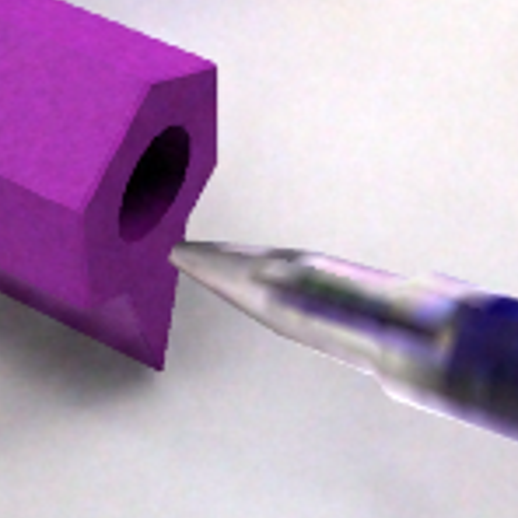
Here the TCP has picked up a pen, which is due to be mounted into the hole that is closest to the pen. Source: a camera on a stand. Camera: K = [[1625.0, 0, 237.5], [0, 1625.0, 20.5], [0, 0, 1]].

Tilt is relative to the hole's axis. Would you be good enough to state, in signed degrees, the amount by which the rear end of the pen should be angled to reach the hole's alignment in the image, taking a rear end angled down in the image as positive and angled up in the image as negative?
+5.4°
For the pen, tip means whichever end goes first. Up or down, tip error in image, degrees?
Down 5.4°
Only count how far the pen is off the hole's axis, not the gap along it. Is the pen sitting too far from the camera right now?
No
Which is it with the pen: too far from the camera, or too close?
Too close to the camera, 1.6 mm.
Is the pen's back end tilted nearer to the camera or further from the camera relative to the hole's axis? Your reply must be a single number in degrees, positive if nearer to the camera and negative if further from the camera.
8.1
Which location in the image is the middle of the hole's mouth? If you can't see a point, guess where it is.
x=155, y=185
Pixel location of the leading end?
x=177, y=252
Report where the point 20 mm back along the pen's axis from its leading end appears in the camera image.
x=355, y=313
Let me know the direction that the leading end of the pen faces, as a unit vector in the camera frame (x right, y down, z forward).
[-0.84, -0.21, 0.50]
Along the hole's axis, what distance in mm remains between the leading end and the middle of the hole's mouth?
5.8 mm
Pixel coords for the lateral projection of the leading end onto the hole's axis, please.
x=204, y=207
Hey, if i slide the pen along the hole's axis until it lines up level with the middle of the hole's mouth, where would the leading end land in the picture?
x=128, y=229
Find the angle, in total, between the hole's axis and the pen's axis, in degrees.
9.7
